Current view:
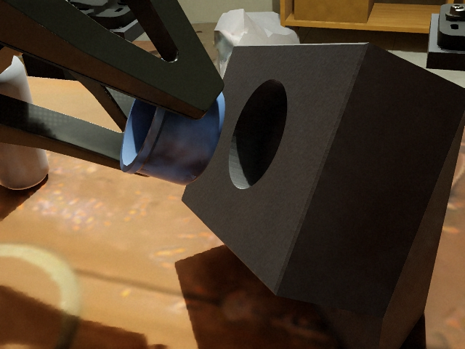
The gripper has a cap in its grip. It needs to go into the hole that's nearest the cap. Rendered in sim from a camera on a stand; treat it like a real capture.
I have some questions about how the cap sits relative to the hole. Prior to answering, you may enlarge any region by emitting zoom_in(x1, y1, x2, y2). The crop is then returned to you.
zoom_in(120, 30, 350, 260)
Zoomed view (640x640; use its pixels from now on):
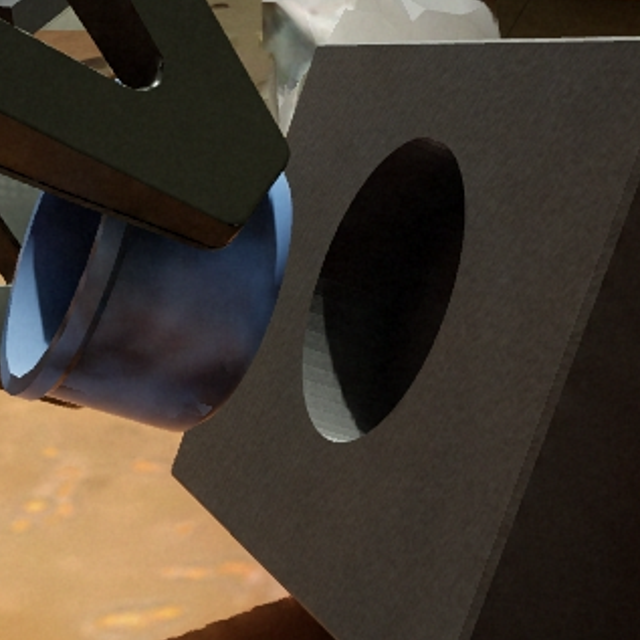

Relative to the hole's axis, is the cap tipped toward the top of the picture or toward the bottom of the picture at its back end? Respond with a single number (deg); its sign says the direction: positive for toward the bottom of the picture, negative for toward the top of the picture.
-0.6

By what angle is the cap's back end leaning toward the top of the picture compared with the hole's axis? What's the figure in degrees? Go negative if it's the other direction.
+0.6

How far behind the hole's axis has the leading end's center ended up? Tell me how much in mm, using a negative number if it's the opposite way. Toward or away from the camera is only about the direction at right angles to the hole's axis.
+2.3
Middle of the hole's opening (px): (377, 288)
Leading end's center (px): (230, 295)
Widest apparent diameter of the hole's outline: 319 px
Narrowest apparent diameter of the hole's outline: 132 px
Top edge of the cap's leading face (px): (278, 158)
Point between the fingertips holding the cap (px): (177, 294)
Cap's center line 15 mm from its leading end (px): (103, 251)
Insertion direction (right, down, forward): [0.88, 0.27, 0.40]
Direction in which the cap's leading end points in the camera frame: [0.87, 0.28, 0.40]
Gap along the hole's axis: 15.3 mm
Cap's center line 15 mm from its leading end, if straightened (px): (102, 252)
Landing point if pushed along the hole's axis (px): (352, 335)
